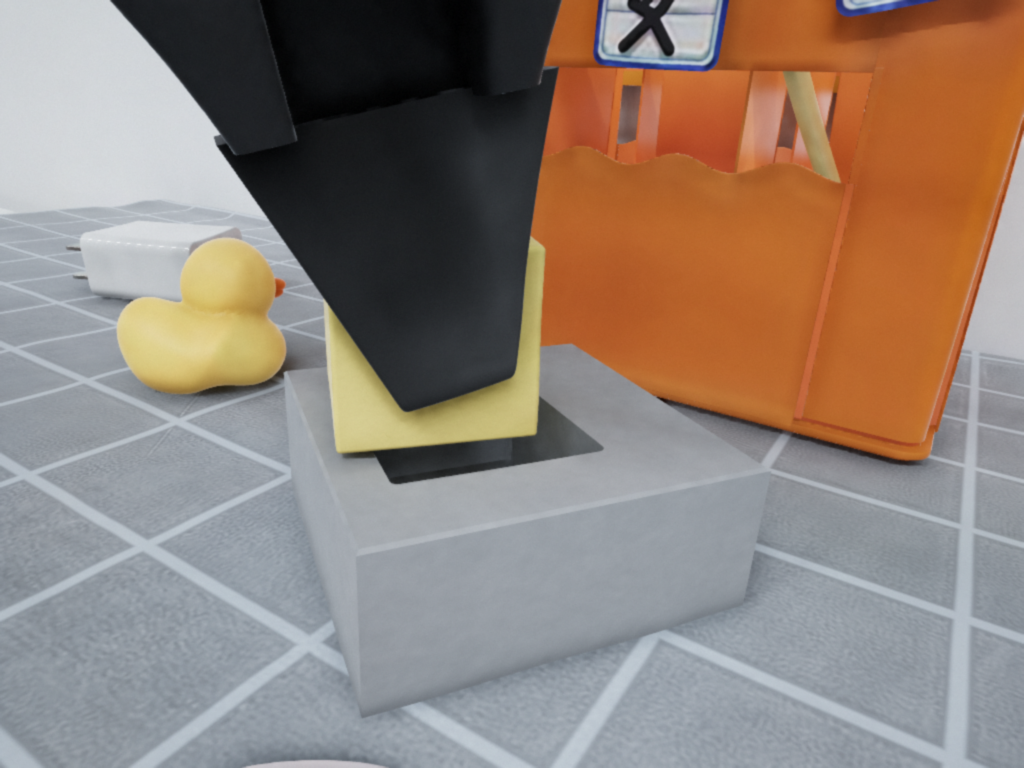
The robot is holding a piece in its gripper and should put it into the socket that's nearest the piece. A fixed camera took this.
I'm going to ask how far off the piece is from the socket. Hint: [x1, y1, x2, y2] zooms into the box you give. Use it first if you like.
[140, 248, 660, 768]
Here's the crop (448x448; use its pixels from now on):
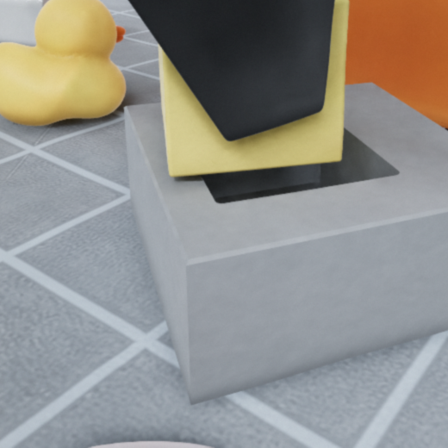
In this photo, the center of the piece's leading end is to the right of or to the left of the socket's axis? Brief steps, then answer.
Lower end at (245, 134), socket at (281, 149)
Gap along the axis ≈ 2.5 mm
Pushed straight in, it lands at (245, 145)
Its miss has a component of 35.7 px left
Scale that way ≈ 4.42 px/mm
Offset = 35.7 / 4.42 = 8.1 mm
=> Left
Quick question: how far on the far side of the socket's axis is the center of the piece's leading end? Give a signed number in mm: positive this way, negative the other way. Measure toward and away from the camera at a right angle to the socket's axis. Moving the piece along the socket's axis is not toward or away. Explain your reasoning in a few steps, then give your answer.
Lower end at (245, 134), socket at (281, 149)
Gap along the axis ≈ 2.5 mm
Pushed straight in, it lands at (245, 145)
Its miss has a component of 3.5 px to the far side
Scale that way ≈ 1.84 px/mm
Offset = 3.5 / 1.84 = 1.9 mm
=> +1.9
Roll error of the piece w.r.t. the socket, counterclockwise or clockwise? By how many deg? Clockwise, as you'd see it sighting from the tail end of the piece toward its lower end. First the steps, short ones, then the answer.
Across its lower end, its midline runs from (165, 141) to (320, 129)
Matched to the socket, that would run from (166, 146) to (316, 124)
So it's rolled about 8° clockwise
=> 8 deg clockwise
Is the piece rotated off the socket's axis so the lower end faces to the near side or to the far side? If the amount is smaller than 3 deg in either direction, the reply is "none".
none
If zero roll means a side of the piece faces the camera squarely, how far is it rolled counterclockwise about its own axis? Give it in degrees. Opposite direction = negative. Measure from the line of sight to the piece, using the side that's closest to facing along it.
+9
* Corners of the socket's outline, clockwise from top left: (173, 127), (325, 110), (402, 174), (217, 205)
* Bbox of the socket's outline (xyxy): [173, 110, 402, 205]
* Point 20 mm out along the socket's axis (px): (283, 64)
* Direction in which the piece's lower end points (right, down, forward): [-0.04, 0.91, 0.40]
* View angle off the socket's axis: 65 deg
